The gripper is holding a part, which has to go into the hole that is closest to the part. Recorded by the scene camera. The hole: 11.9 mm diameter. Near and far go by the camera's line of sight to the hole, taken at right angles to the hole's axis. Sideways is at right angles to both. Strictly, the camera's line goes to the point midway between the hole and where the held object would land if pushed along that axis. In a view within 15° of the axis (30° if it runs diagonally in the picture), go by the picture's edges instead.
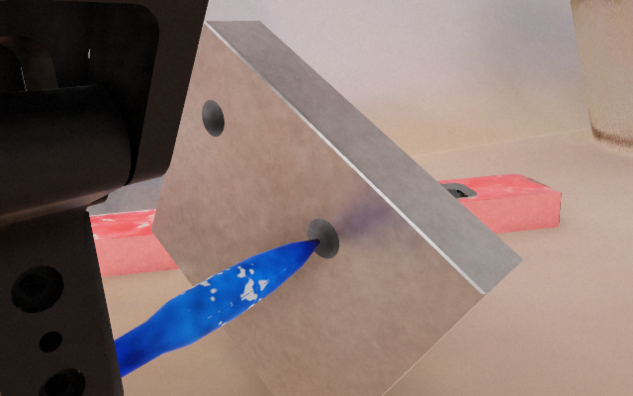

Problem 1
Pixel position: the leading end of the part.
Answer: [318, 241]
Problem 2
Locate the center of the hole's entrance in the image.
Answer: [323, 238]
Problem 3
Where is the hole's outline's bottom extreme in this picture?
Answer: [332, 258]
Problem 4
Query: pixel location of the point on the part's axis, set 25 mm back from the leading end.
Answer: [251, 280]
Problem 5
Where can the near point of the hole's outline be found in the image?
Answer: [336, 232]
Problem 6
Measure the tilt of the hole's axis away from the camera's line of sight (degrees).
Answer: 47
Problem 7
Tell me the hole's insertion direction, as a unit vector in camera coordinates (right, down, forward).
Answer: [0.67, -0.26, 0.70]
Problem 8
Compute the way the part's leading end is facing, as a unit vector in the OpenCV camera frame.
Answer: [0.66, -0.32, 0.68]
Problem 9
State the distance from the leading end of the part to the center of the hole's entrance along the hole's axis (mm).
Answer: 2.1
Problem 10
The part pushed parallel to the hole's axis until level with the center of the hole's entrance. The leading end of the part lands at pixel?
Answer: [323, 238]
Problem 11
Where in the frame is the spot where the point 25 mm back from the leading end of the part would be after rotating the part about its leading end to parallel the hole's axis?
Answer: [250, 274]
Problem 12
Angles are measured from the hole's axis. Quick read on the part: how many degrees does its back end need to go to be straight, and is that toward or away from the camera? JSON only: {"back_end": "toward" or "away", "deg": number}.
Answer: {"back_end": "toward", "deg": 2}
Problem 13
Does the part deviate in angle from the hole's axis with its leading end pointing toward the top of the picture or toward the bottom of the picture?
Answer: Up
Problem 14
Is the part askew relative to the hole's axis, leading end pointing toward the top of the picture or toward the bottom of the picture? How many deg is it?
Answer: 3° up
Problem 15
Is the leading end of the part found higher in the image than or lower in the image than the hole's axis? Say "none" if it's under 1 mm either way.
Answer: none
